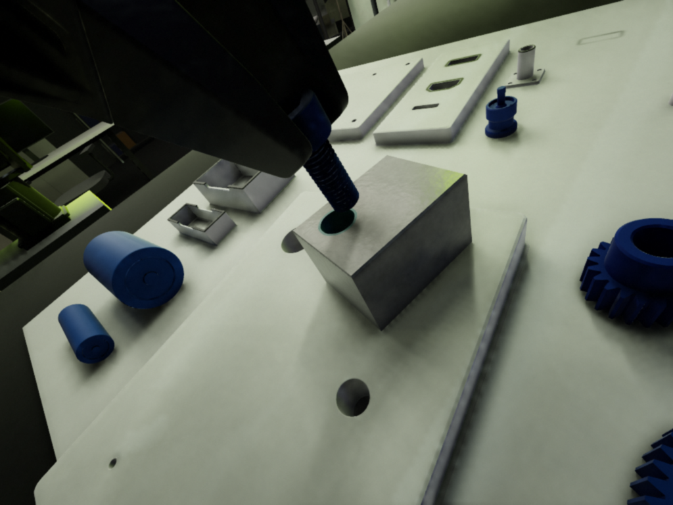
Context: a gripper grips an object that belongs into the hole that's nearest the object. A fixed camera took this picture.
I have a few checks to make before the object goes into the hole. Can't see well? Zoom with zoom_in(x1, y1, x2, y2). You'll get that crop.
zoom_in(240, 110, 420, 290)
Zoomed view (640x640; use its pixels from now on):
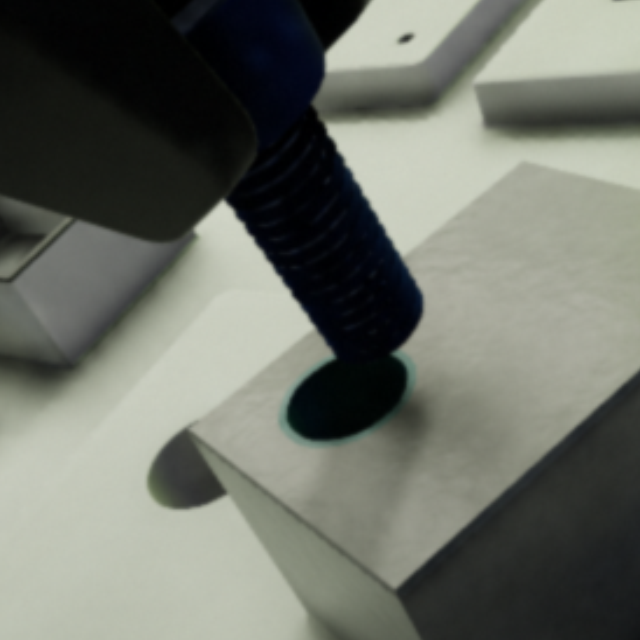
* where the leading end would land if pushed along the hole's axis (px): (399, 372)
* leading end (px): (378, 325)
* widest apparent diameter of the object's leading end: 107 px
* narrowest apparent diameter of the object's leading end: 66 px
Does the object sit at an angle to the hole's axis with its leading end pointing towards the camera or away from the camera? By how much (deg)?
away, 5°
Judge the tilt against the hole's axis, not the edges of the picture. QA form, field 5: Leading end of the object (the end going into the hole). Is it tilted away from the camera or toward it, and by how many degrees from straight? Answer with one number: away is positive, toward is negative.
5°
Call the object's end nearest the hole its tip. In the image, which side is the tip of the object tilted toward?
Right
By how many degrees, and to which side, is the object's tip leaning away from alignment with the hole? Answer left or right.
7 degrees, right
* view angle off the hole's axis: 54°
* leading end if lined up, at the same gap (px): (323, 348)
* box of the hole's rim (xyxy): [286, 350, 407, 440]
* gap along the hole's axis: 4.9 mm
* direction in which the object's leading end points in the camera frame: [0.45, 0.54, 0.71]
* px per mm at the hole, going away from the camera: 7.4
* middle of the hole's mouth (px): (346, 394)
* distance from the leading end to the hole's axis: 4.6 mm
